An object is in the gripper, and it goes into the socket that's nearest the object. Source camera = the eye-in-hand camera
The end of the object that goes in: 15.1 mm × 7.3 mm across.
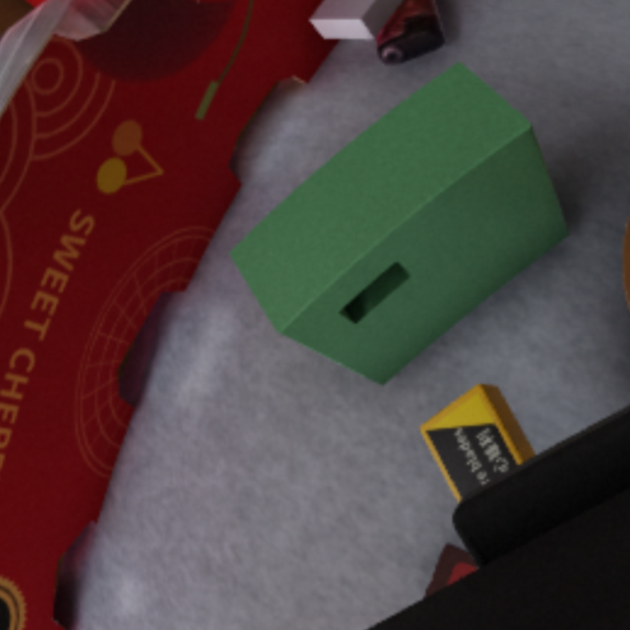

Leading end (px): [457, 405]
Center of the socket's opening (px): [375, 293]
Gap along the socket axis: 33.7 mm
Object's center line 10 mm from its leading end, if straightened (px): [488, 446]
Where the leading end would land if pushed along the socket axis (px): [366, 284]
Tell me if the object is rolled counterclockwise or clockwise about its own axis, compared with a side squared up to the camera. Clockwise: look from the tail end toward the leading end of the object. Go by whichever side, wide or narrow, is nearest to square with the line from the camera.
Counterclockwise
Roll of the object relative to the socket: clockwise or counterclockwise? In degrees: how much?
14.3° counterclockwise
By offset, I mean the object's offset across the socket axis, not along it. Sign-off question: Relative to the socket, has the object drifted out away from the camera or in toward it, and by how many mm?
In toward the camera, 4.7 mm
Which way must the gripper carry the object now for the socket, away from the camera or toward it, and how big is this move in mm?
Away from the camera, 4.7 mm.
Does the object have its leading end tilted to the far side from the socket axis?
No
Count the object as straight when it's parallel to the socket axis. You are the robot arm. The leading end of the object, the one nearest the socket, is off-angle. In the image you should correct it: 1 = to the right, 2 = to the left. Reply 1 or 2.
2
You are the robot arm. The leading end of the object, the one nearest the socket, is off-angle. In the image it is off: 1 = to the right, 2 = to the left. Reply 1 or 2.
1
